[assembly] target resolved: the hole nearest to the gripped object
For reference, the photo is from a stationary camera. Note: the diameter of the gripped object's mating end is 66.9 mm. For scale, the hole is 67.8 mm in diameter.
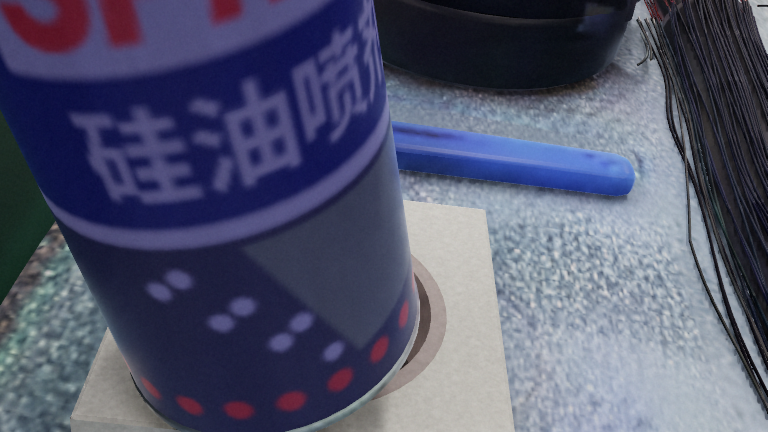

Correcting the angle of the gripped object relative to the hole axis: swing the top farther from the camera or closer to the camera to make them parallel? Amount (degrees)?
5° farther

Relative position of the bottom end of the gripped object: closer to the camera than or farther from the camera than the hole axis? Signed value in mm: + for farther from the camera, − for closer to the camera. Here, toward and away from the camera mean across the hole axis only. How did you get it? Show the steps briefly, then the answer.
Leading end at x=275, y=322, hole at x=303, y=299
Gap along the axis ≈ 13.6 mm
Pushed straight in, it lands at x=272, y=364
Its miss has a component of 67.5 px closer to the camera
Scale that way ≈ 2.74 px/mm
Offset = 67.5 / 2.74 = 24.6 mm
Answer: -24.6

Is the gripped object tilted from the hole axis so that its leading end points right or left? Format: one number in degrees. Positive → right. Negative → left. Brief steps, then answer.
Leading end at x=275, y=322
50 mm back along its center line: x=221, y=148
If it were straight, that would be at x=290, y=134
The difference has a component of 66.2 px left
At about 5.17 px/mm, that's 66.2 / 5.17 = 12.8 mm
Its top leans asin(12.8 / 50) = 15° that way, so its leading end points right
Answer: 15

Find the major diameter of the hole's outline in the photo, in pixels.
261

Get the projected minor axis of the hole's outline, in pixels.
171

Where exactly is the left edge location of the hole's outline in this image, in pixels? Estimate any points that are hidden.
x=172, y=288

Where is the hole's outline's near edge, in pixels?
x=296, y=395

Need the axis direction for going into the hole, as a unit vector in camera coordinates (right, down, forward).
[-0.13, 0.81, 0.57]

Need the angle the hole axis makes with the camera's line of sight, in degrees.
49

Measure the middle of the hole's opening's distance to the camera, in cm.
23.1 cm

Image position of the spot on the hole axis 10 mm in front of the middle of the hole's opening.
x=306, y=269

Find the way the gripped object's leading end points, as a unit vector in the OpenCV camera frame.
[0.13, 0.75, 0.65]
